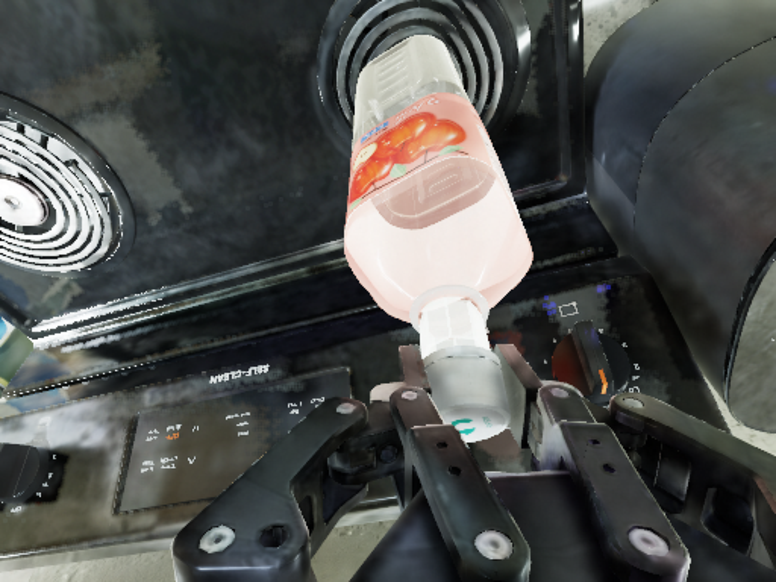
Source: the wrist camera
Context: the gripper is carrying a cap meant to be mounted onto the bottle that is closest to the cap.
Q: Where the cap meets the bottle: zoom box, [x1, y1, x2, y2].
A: [380, 310, 550, 480]
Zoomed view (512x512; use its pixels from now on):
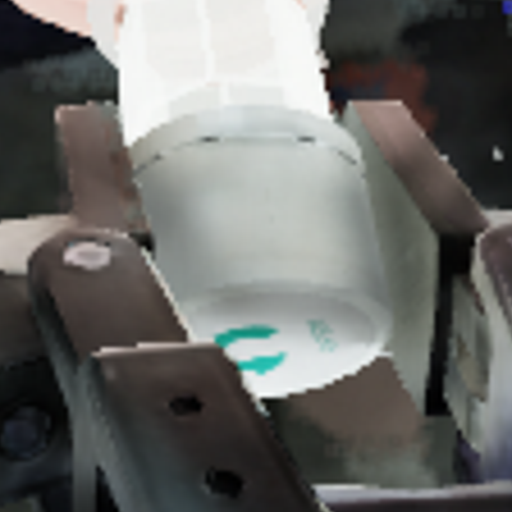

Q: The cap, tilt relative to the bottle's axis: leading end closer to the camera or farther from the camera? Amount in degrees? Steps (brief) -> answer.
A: Leading end at (234, 173)
20 mm back along its center line: (259, 321)
If it were straight, that would be at (258, 315)
The difference has a component of 6.9 px farther from the camera
At about 4.52 px/mm, that's 6.9 / 4.52 = 1.5 mm
Its tail end leans asin(1.5 / 20) = 4° that way, so its leading end points closer to the camera
Final answer: closer, 4 degrees

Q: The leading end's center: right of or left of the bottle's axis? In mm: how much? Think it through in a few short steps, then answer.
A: Leading end at (234, 173), bottle at (226, 140)
Gap along the axis ≈ 3.6 mm
Pushed straight on, it lands at (231, 150)
Its miss has a component of 3.1 px right
Scale that way ≈ 7.92 px/mm
Offset = 3.1 / 7.92 = 0.4 mm
Final answer: right, 0.4 mm

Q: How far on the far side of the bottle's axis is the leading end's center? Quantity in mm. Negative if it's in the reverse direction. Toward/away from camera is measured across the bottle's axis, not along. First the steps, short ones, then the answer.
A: Leading end at (234, 173), bottle at (226, 140)
Gap along the axis ≈ 3.6 mm
Pushed straight on, it lands at (231, 150)
Its miss has a component of 9.9 px farther from the camera
Scale that way ≈ 4.8 px/mm
Offset = 9.9 / 4.8 = 2.1 mm
Final answer: 2.1

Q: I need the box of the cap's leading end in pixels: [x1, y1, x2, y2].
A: [110, 100, 360, 236]

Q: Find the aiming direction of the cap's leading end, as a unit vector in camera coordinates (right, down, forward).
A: [-0.03, -0.74, 0.67]

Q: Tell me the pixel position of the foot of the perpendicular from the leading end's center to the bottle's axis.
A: (230, 163)
